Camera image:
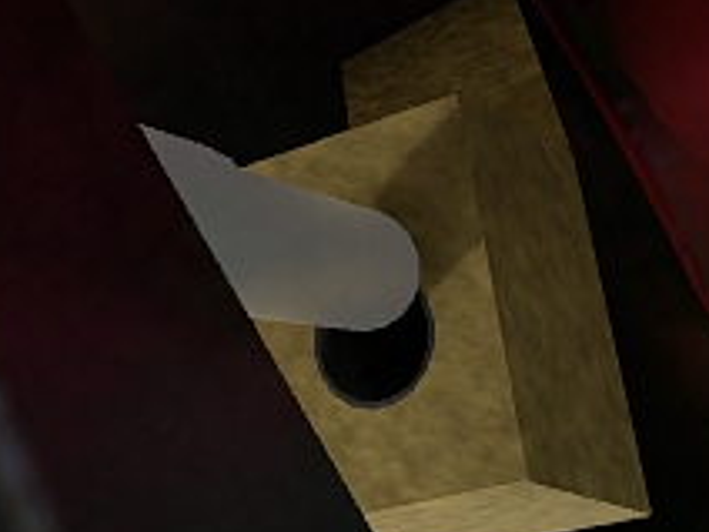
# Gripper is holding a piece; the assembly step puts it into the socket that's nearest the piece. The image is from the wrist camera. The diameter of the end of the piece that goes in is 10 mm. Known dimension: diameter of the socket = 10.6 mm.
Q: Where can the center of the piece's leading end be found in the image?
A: (365, 270)
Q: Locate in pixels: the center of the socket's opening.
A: (372, 337)
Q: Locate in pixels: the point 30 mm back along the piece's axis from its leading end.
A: (224, 240)
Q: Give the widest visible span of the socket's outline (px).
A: 130 px
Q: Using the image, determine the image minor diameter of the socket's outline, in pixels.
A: 107 px
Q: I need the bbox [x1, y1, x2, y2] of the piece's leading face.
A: [310, 210, 422, 331]
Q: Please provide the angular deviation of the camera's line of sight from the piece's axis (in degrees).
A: 19 deg
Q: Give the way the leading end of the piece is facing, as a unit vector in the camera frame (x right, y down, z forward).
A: [0.45, 0.25, 0.86]
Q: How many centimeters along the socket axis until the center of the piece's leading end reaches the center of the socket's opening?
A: 0.1 cm
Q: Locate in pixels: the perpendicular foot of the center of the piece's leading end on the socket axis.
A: (365, 334)
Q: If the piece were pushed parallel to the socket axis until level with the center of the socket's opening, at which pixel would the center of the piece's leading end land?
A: (373, 273)
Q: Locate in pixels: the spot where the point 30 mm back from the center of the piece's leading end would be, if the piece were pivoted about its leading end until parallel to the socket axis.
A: (145, 182)
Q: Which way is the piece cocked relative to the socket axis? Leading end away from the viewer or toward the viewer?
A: away
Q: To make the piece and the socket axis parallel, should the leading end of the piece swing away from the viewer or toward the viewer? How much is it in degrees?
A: toward, 15 deg
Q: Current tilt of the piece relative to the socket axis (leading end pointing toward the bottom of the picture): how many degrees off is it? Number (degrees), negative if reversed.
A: -4
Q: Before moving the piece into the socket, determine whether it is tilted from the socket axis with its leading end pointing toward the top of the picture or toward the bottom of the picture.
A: up
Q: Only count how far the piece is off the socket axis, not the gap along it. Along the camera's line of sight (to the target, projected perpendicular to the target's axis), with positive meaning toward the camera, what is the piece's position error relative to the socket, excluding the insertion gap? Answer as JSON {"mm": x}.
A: {"mm": -2}
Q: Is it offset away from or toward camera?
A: Away
